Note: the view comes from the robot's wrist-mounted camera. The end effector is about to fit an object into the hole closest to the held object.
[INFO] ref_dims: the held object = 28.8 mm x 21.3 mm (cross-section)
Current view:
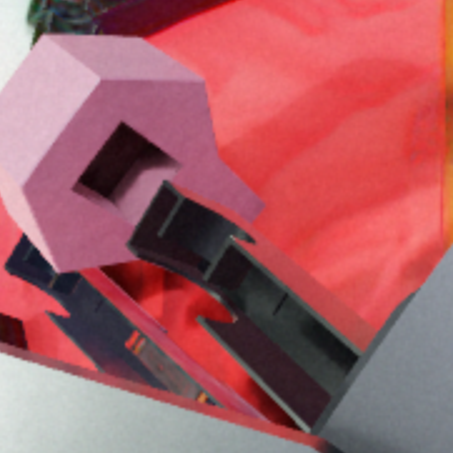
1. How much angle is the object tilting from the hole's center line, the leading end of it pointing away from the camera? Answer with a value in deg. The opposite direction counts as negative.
5
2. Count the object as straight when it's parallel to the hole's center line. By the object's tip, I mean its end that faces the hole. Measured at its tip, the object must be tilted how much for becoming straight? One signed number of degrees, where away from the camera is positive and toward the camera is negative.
-5°
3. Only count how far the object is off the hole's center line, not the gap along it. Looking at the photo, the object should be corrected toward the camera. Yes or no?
No
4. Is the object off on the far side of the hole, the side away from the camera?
No
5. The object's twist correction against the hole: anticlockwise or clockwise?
The twist correction is clockwise.
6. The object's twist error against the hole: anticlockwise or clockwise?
The twist error is anticlockwise.
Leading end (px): [180, 226]
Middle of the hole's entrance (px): [128, 176]
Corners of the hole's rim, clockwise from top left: [121, 120], [183, 165], [136, 227], [70, 189]
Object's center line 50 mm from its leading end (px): [276, 315]
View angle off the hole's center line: 40°
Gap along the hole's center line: 3.58 cm
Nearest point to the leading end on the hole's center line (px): [186, 228]
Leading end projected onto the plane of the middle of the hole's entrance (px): [123, 174]
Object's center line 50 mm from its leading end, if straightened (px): [284, 320]
